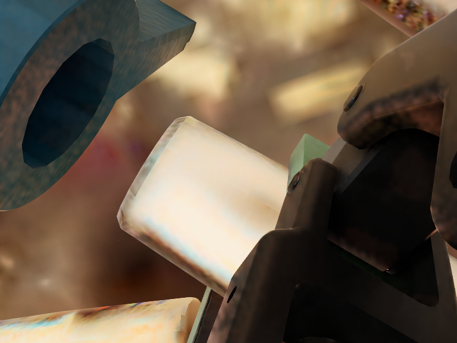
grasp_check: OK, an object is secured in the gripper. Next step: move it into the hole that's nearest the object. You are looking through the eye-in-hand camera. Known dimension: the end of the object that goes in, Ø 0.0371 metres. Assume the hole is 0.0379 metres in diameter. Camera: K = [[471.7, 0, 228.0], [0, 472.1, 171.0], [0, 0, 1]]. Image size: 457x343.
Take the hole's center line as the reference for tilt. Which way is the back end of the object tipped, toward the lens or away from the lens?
Away from the lens

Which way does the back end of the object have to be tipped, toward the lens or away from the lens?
Toward the lens

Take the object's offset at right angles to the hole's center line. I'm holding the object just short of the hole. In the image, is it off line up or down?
down
